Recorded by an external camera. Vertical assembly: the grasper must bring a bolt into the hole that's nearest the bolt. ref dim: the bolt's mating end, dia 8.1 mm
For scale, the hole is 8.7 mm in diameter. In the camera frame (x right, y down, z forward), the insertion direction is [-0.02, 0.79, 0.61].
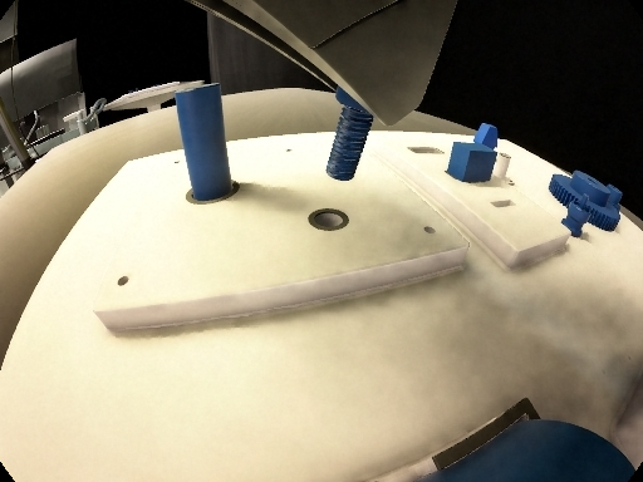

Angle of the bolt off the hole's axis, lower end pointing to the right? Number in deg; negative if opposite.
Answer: -11.7
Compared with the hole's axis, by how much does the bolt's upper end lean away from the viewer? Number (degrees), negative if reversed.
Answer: -8.2
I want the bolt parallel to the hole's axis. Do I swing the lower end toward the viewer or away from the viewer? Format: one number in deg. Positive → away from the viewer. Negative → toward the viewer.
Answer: -8.2
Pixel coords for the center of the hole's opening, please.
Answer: [328, 218]
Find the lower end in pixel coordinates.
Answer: [339, 172]
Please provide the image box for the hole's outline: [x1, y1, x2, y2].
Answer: [314, 211, 342, 226]
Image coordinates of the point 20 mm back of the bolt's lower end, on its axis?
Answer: [360, 105]
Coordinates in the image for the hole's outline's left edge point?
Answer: [314, 218]
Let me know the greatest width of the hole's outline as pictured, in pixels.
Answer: 29 px
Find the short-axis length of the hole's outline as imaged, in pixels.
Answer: 15 px
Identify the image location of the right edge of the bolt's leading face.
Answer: [354, 176]
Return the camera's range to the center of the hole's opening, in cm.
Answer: 8.3 cm
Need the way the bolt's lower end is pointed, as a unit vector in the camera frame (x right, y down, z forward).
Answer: [-0.21, 0.67, 0.71]
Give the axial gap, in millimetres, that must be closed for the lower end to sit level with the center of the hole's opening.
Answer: 15.8 mm
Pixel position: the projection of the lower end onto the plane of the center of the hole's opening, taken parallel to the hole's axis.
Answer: [337, 220]
